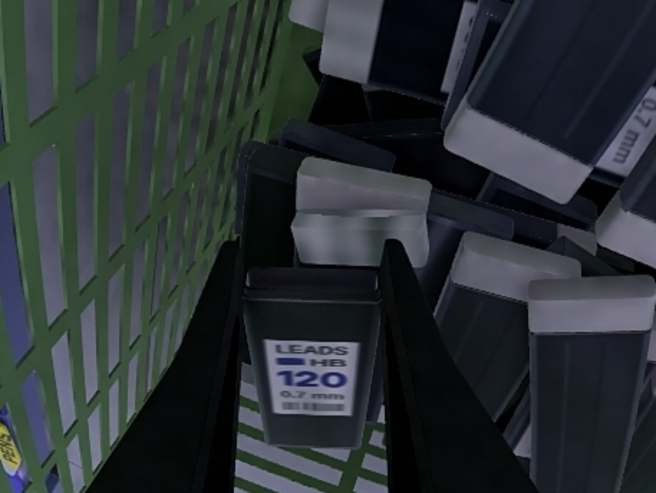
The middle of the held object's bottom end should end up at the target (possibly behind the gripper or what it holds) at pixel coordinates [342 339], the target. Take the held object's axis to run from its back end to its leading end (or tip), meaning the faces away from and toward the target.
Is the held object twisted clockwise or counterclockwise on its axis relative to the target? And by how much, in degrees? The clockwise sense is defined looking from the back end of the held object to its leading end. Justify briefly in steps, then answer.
Across its leading end, its midline runs from [257, 360] to [370, 364]
Matched to the target, that would run from [257, 359] to [370, 365]
So it's rolled about 2° counterclockwise
=> 2° counterclockwise
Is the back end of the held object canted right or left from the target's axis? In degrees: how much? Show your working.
Leading end at [313, 363]
10 mm back along its center line: [311, 395]
If it were straight, that would be at [303, 391]
The difference has a component of 9.0 px right
At about 3.67 px/mm, that's 9.0 / 3.67 = 2.5 mm
Its back end leans asin(2.5 / 10) = 14° that way, so its leading end points left
=> 14° right
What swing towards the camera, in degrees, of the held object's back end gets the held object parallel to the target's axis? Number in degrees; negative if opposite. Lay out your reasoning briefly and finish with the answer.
If it were straight, the held object would be seen about 55° from end-on
It's seen about 61° from end-on
Its back end leans 61 - 55 = 6° away from the camera, so its leading end points towards the camera
=> 6
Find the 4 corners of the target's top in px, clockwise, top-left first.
[293, 215], [420, 243], [376, 427], [286, 404]
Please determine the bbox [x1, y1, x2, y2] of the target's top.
[286, 215, 420, 427]
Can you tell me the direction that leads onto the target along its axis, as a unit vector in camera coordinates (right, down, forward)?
[0.33, -0.60, 0.73]
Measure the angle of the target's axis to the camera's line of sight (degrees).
53
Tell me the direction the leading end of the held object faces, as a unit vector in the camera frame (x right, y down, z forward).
[0.09, -0.72, 0.69]
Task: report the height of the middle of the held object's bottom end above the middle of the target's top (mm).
12.0
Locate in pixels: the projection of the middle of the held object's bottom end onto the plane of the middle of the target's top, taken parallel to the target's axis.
[325, 331]
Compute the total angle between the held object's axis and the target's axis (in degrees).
15
